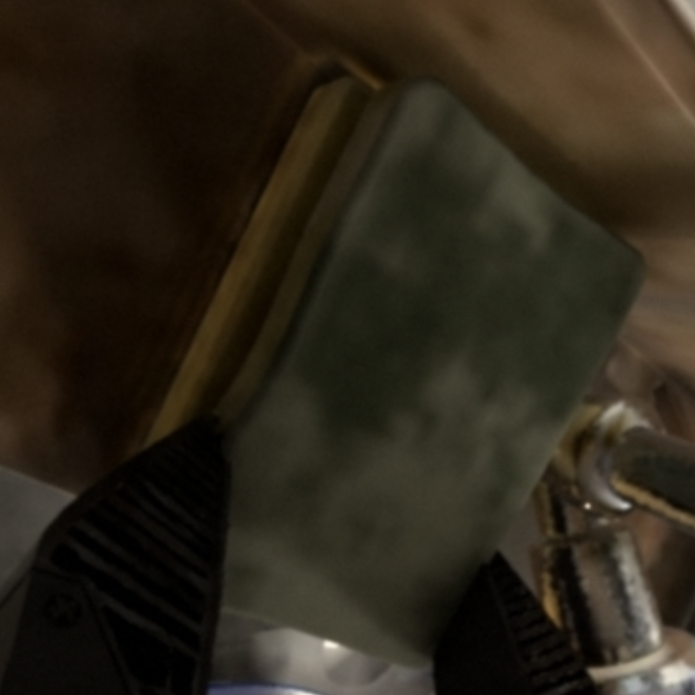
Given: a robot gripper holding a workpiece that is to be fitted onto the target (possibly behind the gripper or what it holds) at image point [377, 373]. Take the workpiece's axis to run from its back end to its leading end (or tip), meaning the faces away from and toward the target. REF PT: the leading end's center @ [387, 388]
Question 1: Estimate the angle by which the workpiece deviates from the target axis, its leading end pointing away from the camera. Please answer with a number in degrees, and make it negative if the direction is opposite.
3
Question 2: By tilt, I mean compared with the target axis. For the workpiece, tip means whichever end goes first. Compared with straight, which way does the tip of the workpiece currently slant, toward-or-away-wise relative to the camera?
Away from the camera
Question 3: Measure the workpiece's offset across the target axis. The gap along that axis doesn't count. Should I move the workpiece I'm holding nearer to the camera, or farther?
I should move it farther.
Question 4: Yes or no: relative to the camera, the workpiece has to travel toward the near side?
No
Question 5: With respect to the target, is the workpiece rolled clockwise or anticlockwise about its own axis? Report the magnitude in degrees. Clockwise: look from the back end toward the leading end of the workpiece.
0°
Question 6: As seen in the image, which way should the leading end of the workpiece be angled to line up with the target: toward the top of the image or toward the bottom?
bottom
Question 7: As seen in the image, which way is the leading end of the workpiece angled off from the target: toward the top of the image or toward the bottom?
top
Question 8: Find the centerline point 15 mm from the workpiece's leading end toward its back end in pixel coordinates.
[417, 407]
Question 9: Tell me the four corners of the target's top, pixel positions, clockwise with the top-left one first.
[347, 68], [572, 246], [401, 617], [124, 538]
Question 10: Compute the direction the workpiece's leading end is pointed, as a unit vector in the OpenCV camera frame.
[-0.43, -0.29, 0.86]
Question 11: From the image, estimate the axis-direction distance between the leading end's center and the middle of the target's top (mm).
11.4
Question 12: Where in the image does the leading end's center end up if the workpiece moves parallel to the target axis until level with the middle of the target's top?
[364, 380]
